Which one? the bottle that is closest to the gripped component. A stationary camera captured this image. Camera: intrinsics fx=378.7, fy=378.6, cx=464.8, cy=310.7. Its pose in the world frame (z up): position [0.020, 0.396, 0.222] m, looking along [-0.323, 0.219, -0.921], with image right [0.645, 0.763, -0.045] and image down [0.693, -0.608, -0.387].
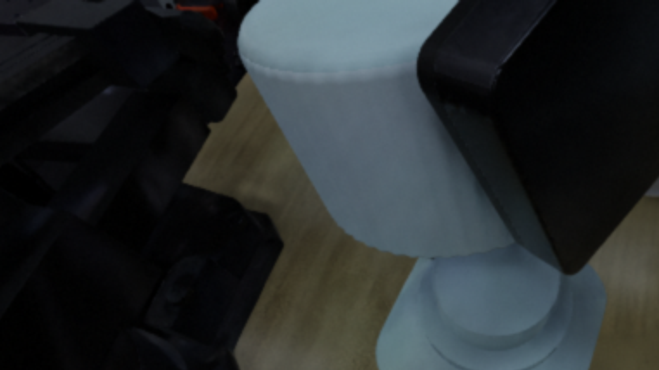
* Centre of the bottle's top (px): (495, 275)
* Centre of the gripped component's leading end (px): (463, 152)
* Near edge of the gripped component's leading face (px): (453, 260)
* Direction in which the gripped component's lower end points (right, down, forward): [0.18, 0.57, 0.80]

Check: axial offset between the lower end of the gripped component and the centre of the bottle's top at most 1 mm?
No
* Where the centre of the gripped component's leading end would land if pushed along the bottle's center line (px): (471, 269)

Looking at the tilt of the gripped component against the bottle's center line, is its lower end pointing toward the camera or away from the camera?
Toward

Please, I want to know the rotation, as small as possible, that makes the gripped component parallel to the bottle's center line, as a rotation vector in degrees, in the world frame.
[2, 14, 0]

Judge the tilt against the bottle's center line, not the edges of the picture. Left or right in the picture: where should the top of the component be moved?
Right

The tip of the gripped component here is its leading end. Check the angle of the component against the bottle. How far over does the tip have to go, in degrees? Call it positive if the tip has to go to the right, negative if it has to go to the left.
-7.9°

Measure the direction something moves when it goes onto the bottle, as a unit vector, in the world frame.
[0.00, 0.00, -1.00]

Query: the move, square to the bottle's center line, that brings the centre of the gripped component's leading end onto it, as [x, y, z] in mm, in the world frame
[4.8, 3.0, 0.0]

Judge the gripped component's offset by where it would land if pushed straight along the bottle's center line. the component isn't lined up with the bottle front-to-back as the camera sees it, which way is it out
back, away from the camera

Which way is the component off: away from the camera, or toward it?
away

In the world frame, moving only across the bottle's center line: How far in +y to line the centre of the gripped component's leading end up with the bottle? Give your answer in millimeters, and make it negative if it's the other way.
3.0
